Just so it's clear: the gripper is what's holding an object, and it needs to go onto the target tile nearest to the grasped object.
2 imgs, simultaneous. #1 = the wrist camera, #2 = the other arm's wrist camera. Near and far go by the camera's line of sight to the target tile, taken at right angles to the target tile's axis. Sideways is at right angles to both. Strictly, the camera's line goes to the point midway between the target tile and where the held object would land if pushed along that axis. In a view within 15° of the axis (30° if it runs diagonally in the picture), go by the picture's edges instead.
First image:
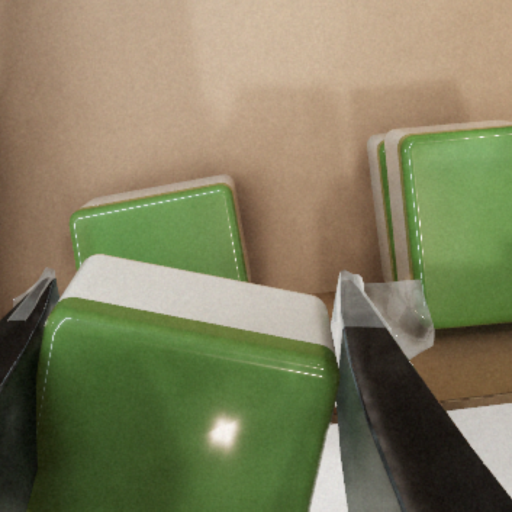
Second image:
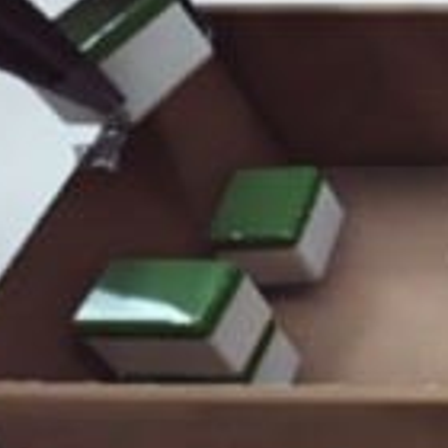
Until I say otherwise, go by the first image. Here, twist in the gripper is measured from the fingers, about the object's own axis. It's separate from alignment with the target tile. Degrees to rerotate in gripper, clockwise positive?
-12°
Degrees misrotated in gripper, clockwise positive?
+12°
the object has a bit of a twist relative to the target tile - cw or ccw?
cw
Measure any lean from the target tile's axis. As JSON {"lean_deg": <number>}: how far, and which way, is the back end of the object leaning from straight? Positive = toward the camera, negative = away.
{"lean_deg": -9}
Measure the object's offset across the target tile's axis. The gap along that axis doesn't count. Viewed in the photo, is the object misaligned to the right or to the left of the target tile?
Right
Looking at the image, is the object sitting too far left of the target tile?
No
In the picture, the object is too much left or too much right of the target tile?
Too much right
